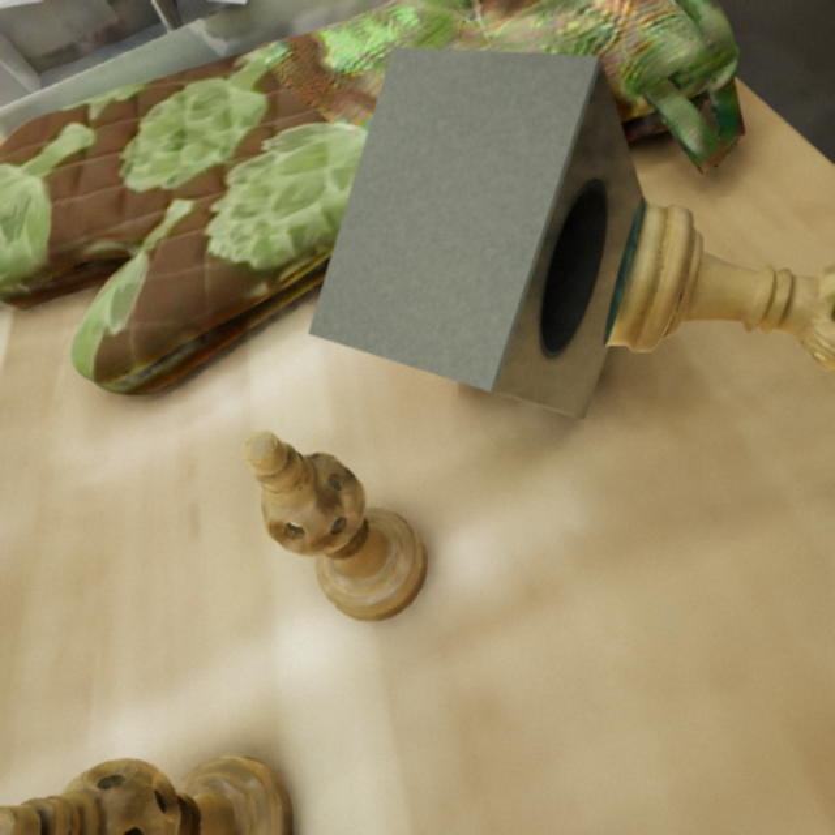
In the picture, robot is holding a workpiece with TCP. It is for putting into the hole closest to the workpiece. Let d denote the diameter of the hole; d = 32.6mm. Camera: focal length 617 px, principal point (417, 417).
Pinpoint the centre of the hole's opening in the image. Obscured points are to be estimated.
(575, 273)

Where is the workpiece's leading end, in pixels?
(621, 274)

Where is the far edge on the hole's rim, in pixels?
(596, 276)

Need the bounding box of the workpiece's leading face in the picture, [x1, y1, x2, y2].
[602, 197, 643, 347]

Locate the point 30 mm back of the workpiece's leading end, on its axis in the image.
(787, 304)

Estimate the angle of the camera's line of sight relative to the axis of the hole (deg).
74 degrees

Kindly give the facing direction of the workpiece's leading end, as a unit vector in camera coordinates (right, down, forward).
[-0.95, -0.23, 0.19]

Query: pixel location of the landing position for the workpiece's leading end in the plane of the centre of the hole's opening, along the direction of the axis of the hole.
(578, 265)

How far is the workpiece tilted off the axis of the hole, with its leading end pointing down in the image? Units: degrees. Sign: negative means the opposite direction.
1

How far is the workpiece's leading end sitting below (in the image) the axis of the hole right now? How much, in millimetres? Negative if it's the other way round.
-1.5

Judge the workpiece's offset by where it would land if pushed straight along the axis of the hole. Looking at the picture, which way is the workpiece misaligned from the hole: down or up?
Up

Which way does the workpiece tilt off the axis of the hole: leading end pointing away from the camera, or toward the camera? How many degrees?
Toward, 16 degrees

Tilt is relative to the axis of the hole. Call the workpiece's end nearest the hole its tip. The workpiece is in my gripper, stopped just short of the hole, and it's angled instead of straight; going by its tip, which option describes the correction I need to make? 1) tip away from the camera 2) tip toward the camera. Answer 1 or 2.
1

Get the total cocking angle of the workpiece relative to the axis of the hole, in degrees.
16 degrees
